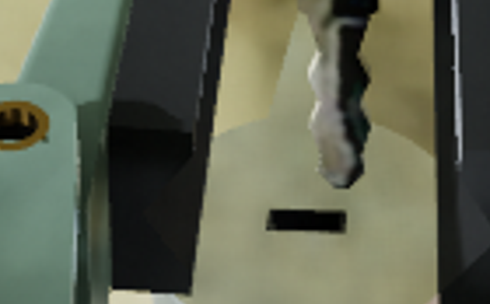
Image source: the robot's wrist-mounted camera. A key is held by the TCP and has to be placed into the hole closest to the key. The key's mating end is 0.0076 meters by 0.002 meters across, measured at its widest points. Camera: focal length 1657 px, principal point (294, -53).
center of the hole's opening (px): (306, 220)
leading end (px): (342, 183)
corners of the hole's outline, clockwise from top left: (273, 210), (341, 212), (340, 231), (271, 229)
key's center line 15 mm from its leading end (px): (340, 98)
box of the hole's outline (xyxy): [271, 210, 341, 231]
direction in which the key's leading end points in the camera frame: [0.03, 0.78, 0.62]
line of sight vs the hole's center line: 44°
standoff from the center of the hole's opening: 9.3 mm
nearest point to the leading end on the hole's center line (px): (305, 170)
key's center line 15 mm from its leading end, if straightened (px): (341, 96)
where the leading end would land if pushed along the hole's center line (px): (342, 234)
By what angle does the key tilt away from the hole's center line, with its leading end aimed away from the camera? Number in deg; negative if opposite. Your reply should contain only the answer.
2
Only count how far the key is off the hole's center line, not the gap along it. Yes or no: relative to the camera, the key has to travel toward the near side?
No
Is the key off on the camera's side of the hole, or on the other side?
the camera's side
